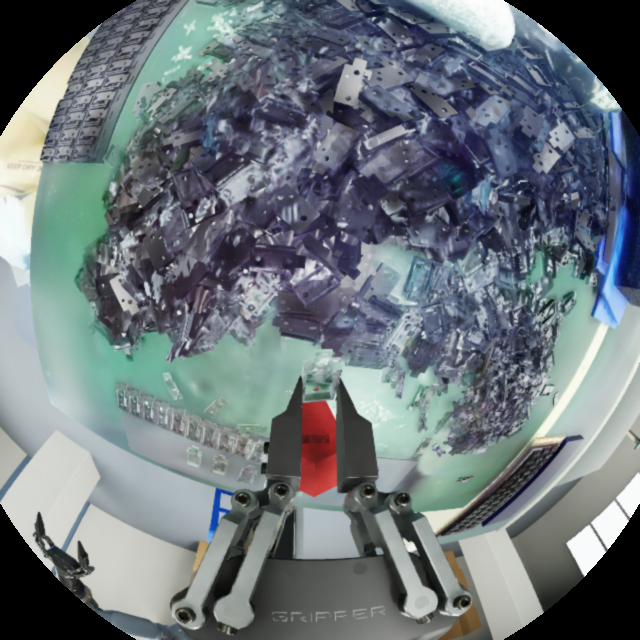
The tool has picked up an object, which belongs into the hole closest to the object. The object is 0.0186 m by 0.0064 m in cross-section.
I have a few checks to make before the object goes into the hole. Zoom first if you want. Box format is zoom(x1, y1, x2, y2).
zoom(230, 320, 400, 490)
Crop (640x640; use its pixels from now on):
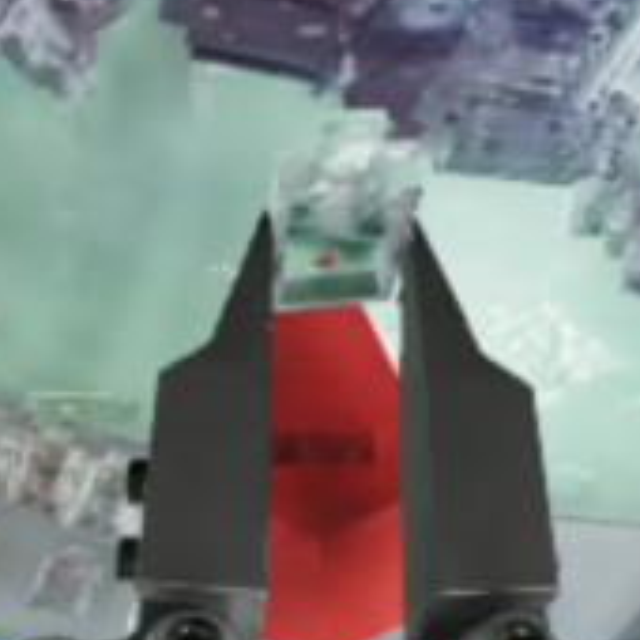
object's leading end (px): (326, 288)
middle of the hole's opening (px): (316, 447)
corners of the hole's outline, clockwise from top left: (257, 431), (374, 430), (377, 463), (256, 464)
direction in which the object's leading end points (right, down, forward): [-0.11, 0.74, 0.67]
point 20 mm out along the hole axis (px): (318, 363)
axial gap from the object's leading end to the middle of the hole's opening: 3.26 cm
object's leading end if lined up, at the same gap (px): (319, 301)
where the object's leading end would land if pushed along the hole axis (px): (322, 435)

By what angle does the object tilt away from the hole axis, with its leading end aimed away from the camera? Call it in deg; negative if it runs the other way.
21

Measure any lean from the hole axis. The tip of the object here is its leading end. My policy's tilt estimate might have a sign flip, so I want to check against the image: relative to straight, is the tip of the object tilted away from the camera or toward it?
The tip is tilted away from the camera.

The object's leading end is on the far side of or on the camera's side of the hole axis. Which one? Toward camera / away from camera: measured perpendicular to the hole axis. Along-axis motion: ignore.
far side

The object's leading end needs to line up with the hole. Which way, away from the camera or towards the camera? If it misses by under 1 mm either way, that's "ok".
towards

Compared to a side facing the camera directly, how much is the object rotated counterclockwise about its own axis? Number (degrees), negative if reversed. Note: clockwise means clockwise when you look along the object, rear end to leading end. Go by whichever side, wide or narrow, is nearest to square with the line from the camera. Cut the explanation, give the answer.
18

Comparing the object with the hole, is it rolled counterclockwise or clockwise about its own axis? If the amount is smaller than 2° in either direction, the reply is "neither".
counterclockwise

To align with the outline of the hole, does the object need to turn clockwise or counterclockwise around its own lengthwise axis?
clockwise

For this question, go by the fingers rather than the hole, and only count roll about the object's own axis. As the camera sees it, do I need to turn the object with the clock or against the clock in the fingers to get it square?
with

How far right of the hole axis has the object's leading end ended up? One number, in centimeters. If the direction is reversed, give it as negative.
0.09

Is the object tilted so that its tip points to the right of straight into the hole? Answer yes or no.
no

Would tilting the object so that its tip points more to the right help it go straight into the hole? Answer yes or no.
yes
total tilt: 22°
